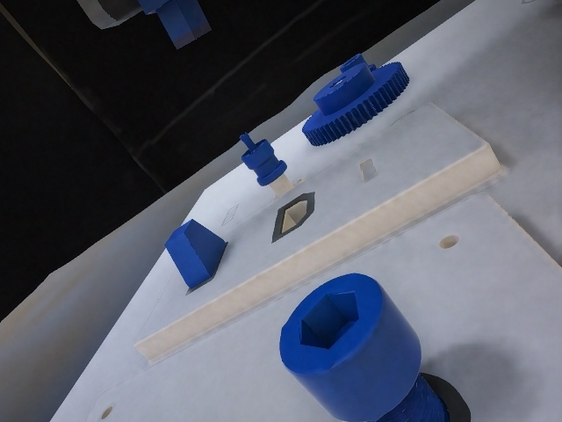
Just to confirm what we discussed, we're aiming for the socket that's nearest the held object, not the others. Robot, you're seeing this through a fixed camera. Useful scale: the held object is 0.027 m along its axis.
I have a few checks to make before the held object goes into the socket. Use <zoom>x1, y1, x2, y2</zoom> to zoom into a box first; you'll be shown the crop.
<zoom>50, 0, 400, 350</zoom>
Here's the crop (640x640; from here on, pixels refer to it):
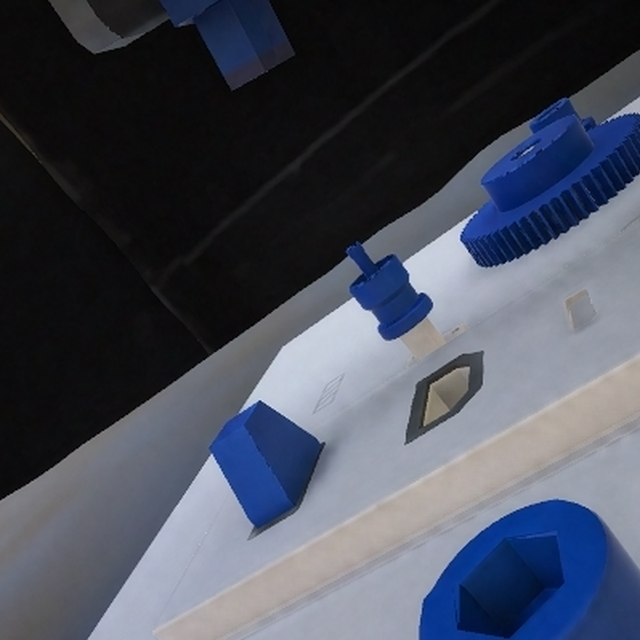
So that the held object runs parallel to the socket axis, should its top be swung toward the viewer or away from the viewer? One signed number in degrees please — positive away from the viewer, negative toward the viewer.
9
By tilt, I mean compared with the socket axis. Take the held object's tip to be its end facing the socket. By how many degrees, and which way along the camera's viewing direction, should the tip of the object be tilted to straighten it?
9° toward the camera
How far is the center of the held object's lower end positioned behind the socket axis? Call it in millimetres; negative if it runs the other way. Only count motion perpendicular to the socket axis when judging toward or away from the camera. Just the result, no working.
3.7
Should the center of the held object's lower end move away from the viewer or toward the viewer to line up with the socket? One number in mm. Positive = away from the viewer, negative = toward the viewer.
-3.7
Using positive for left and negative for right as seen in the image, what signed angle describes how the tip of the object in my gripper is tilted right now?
9°
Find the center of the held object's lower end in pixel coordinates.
(266, 71)
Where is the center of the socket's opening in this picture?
(445, 389)
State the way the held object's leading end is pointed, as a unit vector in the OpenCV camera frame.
[0.43, 0.78, 0.46]
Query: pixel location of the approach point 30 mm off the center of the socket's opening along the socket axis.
(340, 253)
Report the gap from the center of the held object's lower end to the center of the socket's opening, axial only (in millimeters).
58.4
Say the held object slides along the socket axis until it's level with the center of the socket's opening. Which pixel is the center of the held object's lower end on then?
(478, 356)
